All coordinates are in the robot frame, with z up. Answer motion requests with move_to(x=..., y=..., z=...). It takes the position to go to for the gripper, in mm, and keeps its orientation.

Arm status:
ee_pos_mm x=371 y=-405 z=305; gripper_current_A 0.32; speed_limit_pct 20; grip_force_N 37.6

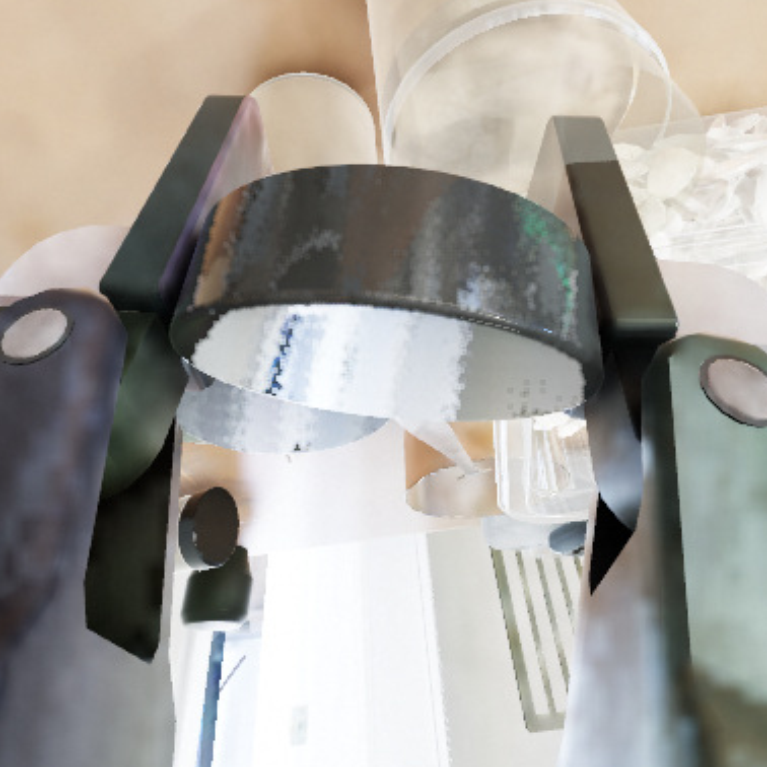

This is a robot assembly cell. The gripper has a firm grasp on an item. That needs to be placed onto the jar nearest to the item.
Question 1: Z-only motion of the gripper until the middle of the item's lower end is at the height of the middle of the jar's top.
move_to(x=371, y=-405, z=296)
